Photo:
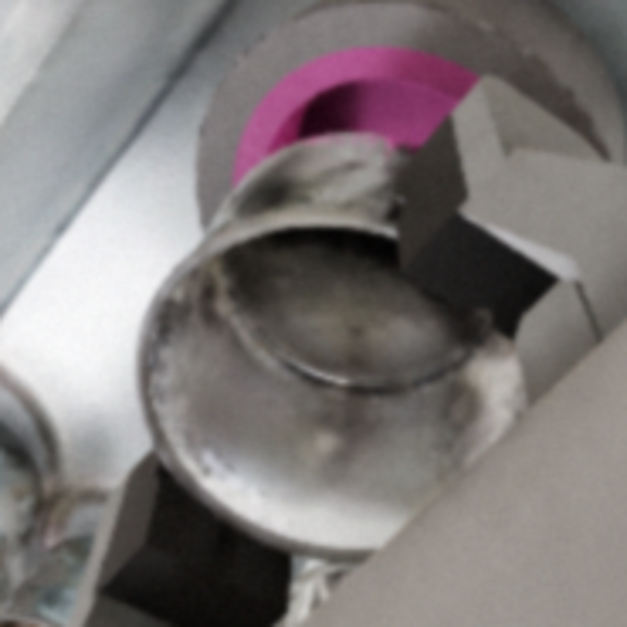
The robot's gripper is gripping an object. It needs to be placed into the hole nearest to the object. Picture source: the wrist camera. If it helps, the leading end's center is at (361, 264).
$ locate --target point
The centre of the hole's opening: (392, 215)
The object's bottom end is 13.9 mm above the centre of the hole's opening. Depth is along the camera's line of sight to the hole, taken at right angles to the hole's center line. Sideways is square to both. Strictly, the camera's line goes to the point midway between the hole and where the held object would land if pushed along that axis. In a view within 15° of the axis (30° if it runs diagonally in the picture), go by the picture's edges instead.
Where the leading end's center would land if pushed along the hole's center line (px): (390, 215)
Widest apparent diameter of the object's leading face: 298 px
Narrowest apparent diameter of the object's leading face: 257 px
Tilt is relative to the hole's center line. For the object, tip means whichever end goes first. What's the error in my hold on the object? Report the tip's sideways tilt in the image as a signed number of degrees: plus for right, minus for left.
-11°
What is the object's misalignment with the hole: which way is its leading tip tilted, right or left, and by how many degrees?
Left, 11 degrees
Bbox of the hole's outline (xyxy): [260, 77, 538, 345]
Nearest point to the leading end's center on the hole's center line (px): (363, 264)
